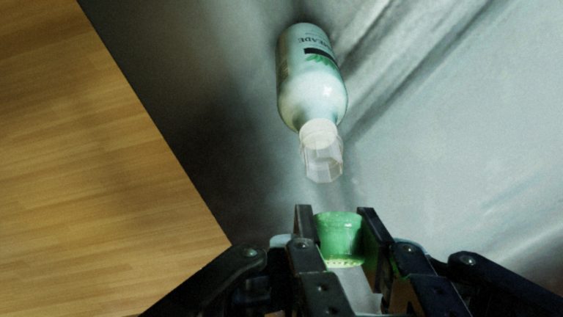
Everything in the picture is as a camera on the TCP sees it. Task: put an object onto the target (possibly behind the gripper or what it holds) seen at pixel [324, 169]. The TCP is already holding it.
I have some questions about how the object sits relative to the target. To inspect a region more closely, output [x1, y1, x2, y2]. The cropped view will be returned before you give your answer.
[260, 120, 430, 290]
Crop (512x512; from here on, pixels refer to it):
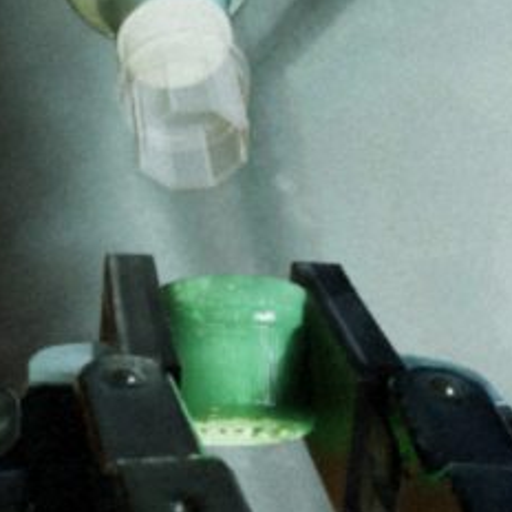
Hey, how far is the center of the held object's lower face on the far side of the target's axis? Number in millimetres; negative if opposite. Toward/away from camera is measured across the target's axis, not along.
0.3
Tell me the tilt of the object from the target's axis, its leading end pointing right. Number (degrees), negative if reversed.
7
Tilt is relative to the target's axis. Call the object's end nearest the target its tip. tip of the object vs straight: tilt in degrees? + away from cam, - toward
-23°
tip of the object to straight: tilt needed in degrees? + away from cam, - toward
+23°
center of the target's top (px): [193, 148]
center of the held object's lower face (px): [224, 299]
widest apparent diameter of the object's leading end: 167 px
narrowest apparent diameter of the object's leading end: 47 px
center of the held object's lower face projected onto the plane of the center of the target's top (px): [196, 148]
